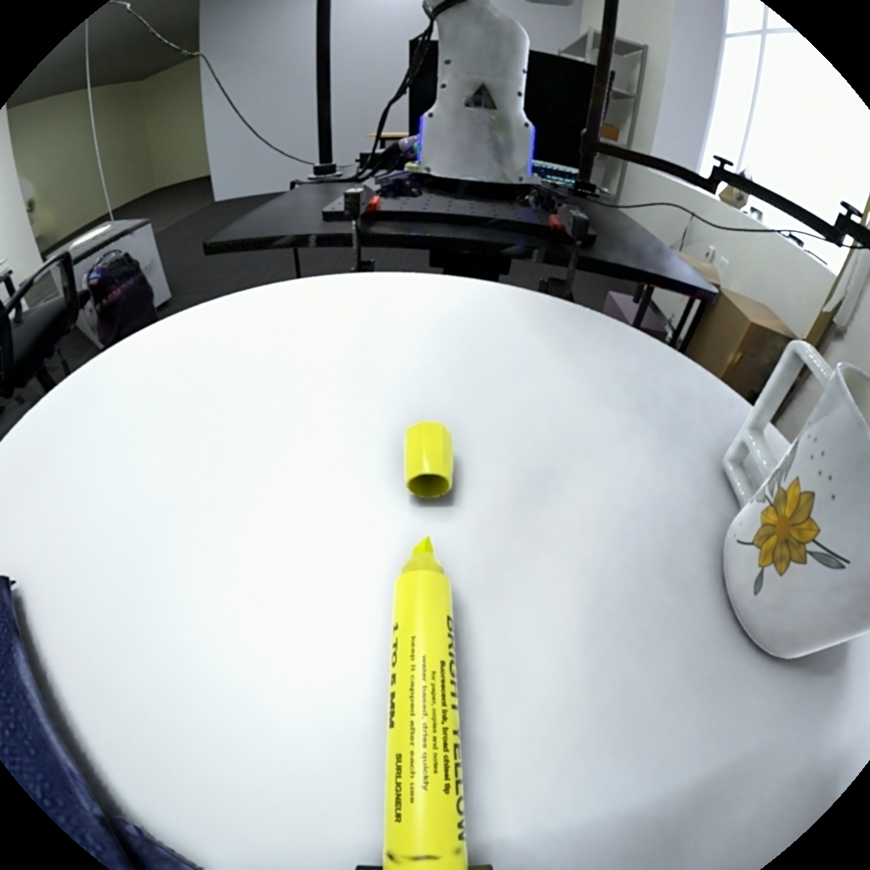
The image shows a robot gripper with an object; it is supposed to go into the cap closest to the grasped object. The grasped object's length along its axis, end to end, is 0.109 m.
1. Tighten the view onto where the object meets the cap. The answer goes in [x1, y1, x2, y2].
[320, 390, 580, 650]
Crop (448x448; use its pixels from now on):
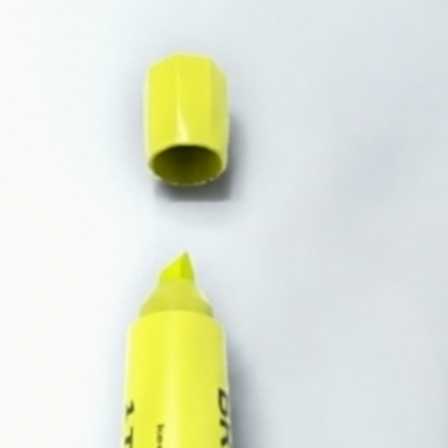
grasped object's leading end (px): [178, 255]
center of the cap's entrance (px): [186, 165]
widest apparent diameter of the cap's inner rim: 71 px
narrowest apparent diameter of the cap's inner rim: 40 px
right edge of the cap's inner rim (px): [222, 164]
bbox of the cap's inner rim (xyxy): [151, 144, 222, 184]
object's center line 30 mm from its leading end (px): [179, 410]
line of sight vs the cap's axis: 56°
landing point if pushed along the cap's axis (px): [177, 152]
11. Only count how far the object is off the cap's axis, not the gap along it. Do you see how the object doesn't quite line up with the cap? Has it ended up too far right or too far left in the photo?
It's ended up too far left.
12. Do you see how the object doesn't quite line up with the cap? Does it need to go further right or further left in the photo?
It needs to go further right.
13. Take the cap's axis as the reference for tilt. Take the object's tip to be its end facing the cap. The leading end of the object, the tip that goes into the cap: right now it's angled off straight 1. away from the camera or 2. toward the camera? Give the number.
1
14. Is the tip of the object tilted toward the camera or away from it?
away
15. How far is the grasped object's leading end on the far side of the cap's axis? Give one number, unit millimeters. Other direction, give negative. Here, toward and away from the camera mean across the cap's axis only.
-4
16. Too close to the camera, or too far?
Too close.
